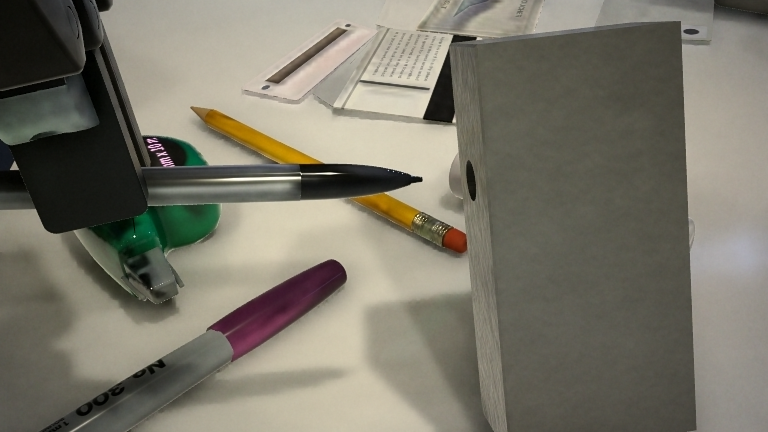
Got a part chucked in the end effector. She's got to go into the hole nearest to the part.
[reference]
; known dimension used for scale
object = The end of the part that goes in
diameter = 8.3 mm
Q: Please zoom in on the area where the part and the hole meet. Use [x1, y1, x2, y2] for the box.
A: [260, 20, 530, 290]
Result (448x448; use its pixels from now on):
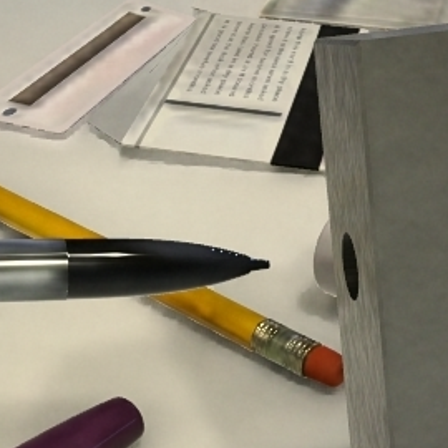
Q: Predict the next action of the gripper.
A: Swing the part's back end 6 deg toward the bottom of the picture and 5 deg away from the viewer, pivoting on its leading end. Move the part 0.002 m toward the bottom of the picture and 0.001 m away from the viewer. Then slide it straight in.
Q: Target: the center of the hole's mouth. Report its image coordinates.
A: [350, 266]
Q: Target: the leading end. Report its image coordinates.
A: [268, 264]
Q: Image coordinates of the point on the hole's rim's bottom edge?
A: [354, 301]
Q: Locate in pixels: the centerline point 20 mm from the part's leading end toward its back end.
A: [127, 267]
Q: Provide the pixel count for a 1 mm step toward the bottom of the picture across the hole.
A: 7.1
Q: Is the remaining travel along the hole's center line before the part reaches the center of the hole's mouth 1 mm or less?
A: no
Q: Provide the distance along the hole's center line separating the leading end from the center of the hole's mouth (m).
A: 0.012
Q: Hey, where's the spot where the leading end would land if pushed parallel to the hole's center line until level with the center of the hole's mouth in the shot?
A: [349, 253]
